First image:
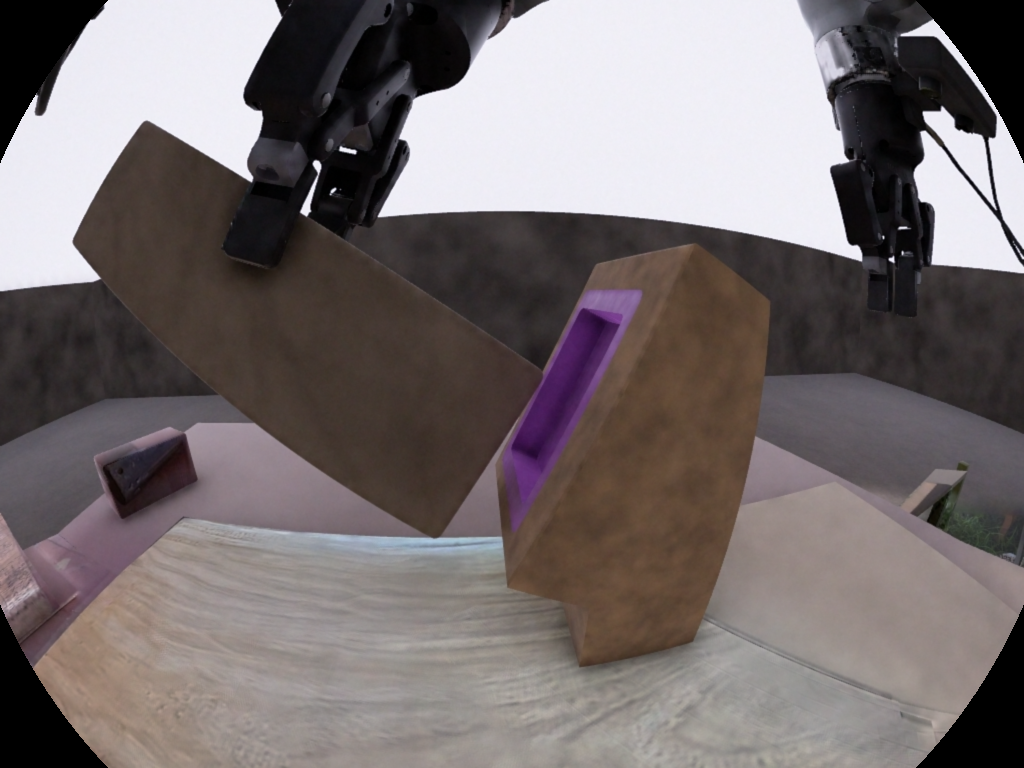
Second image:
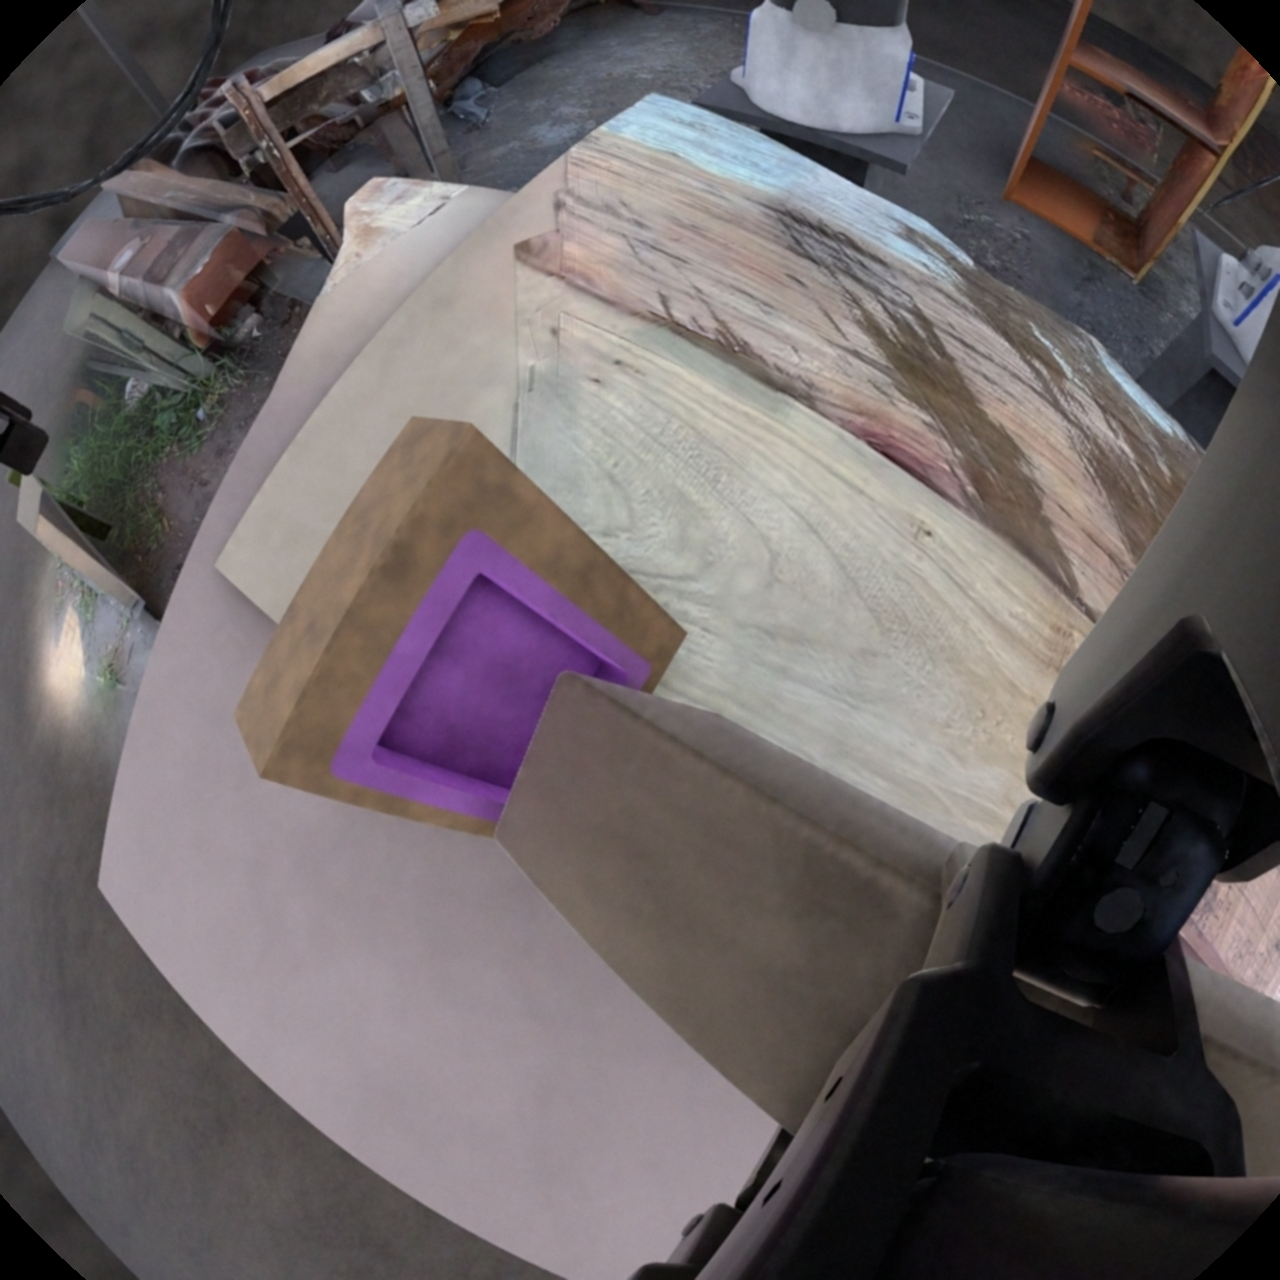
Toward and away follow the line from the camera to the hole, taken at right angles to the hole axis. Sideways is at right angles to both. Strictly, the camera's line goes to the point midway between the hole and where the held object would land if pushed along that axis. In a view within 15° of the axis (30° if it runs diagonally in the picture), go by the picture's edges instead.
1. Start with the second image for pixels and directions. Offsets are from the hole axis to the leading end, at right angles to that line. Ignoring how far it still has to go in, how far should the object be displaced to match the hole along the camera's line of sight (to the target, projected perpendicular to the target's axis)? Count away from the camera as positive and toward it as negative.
-30.4 mm
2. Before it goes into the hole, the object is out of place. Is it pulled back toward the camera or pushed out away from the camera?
Pushed out
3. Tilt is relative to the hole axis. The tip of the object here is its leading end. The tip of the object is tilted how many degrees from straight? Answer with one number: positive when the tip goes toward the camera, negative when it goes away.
-8°
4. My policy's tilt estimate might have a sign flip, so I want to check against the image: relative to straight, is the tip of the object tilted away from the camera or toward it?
The tip is tilted away from the camera.
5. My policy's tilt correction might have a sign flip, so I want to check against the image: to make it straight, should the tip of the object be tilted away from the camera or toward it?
The tip should be tilted toward the camera.
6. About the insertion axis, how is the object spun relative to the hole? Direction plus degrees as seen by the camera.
CCW 12°
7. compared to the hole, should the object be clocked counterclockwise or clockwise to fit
clockwise
